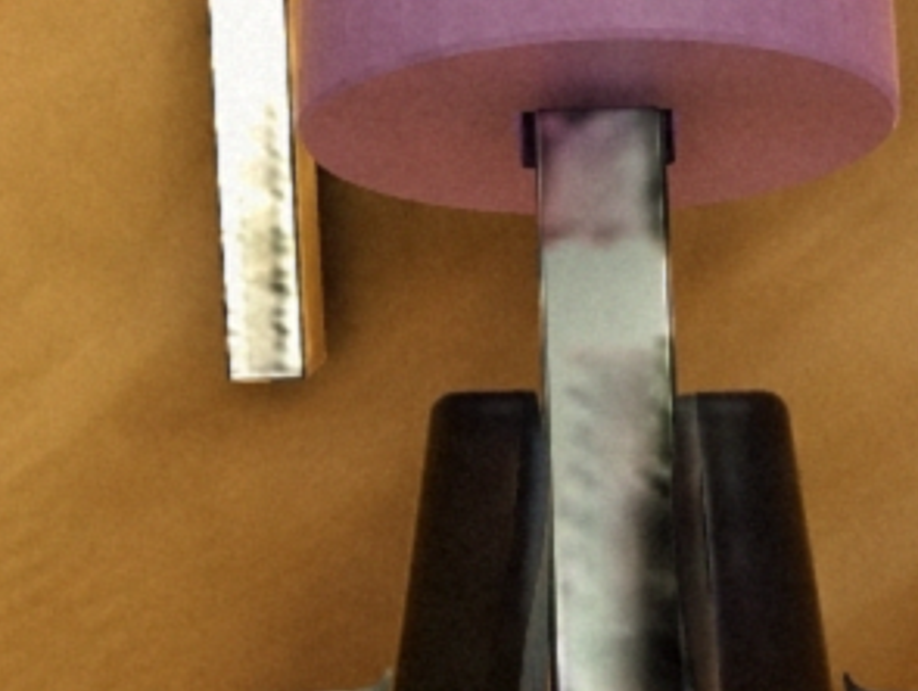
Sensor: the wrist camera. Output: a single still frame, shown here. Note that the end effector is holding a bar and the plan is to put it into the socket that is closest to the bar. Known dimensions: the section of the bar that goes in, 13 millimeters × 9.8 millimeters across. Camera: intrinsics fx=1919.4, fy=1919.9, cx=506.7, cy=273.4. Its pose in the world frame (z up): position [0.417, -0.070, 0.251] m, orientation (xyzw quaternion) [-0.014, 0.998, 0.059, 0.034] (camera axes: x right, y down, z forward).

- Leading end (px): (601, 133)
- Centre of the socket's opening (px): (597, 139)
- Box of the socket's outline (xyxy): [511, 105, 679, 170]
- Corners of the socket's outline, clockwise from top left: (511, 112), (679, 105), (674, 164), (522, 170)
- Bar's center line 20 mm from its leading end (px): (605, 396)
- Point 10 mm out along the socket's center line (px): (601, 264)
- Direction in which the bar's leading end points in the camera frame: [0.00, -0.97, 0.26]
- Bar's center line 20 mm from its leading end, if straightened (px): (609, 398)
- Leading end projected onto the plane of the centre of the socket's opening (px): (600, 116)
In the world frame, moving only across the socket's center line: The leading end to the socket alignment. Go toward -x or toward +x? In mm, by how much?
+x, 0.4 mm
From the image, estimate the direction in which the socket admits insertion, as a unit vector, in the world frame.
[0.07, -0.94, -0.33]
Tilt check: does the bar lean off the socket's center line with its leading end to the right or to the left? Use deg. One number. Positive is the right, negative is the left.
+0.8
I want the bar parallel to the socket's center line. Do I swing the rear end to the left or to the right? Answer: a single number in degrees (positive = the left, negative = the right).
-0.8
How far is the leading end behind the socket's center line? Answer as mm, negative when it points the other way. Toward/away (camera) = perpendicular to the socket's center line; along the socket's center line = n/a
-5.9
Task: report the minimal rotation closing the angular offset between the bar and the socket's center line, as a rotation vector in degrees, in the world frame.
[-2, 0, 1]
